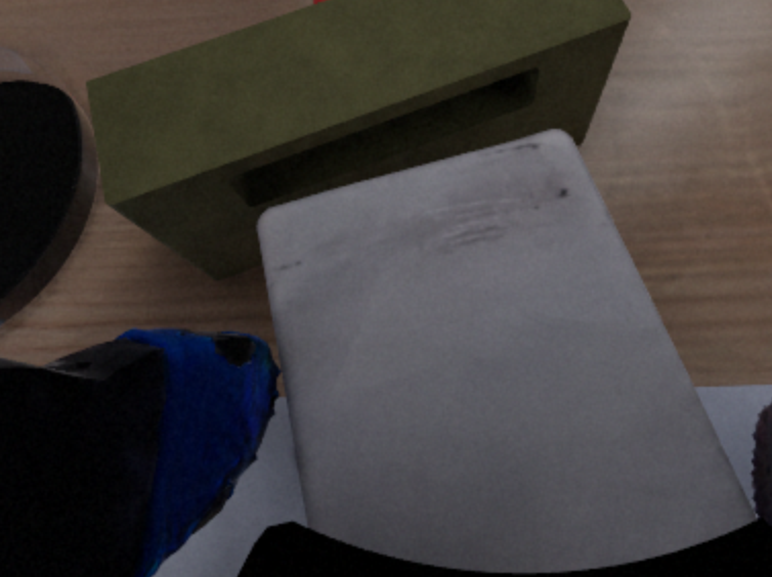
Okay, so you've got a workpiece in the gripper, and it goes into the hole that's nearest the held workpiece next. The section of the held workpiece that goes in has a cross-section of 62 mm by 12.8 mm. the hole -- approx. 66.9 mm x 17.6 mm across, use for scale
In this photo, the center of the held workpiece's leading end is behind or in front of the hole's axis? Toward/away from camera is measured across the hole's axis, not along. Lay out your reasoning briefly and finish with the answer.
Leading end at (415,177), hole at (391,138)
Gap along the axis ≈ 11.8 mm
Pushed straight in, it lands at (395,126)
Its miss has a component of 9.5 px toward the viewer
Scale that way ≈ 2.03 px/mm
Offset = 9.5 / 2.03 = 4.7 mm
Final answer: In front

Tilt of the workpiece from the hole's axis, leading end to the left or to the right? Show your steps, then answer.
Leading end at (415,177)
50 mm back along its center line: (504,449)
If it were straight, that would be at (522,444)
The difference has a component of 18.6 px to the left
At about 6.26 px/mm, that's 18.6 / 6.26 = 3.0 mm
Its tail end leans asin(3.0 / 50) = 3° that way, so its leading end points to the right
Final answer: Right

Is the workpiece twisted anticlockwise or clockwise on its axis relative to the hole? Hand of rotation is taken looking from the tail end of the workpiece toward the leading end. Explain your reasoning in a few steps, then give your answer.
Across its leading end, its midline runs from (262,219) to (560,137)
Matched to the hole, that would run from (265,223) to (561,133)
So it's rolled about 3° clockwise
Final answer: Clockwise

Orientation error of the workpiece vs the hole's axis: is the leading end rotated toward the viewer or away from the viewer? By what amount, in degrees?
6 degrees away
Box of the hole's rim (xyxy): [224, 65, 541, 208]
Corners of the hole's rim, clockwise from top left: (224,179), (541,65), (533,104), (249,208)
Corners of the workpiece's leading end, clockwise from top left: (255,205), (565,121), (556,153), (270,232)
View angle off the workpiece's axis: 63 degrees
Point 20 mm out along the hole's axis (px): (424,224)
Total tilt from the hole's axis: 7 degrees
